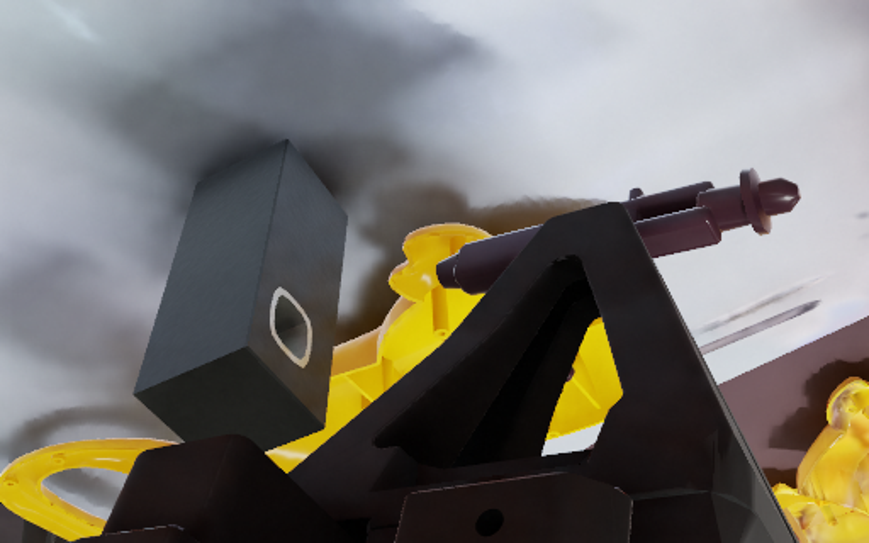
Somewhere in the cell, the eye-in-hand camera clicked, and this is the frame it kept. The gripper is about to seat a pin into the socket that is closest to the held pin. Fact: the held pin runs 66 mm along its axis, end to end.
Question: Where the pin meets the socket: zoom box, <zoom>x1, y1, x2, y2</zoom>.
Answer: <zoom>180, 130, 550, 500</zoom>
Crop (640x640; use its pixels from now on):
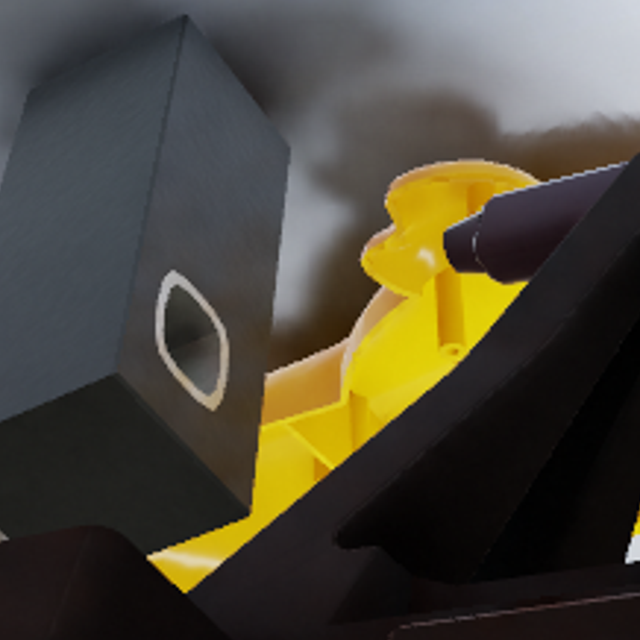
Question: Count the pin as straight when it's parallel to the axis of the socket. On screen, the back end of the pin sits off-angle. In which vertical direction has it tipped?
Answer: Down
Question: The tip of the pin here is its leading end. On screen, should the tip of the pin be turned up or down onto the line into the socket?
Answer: down
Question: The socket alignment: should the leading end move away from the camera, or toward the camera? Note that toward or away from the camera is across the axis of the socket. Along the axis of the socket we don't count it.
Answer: away
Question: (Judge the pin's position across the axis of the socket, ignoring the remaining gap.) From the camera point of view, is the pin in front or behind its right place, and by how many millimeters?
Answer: In front, 3.7 mm
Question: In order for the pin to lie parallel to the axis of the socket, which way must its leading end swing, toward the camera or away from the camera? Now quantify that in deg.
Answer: 11° toward
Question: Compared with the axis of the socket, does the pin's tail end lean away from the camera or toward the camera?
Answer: toward
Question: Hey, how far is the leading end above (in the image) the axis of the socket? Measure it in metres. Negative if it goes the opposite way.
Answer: -0.0023
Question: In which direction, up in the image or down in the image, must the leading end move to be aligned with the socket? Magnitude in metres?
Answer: 0.0023 m up
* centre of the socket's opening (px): [193, 339]
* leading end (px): [455, 251]
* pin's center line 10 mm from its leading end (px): [535, 232]
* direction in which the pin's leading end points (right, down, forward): [-0.85, 0.20, 0.49]
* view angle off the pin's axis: 61°
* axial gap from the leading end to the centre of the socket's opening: 0.0355 m
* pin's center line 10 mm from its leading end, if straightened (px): [537, 216]
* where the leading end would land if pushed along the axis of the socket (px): [187, 363]
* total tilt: 14°
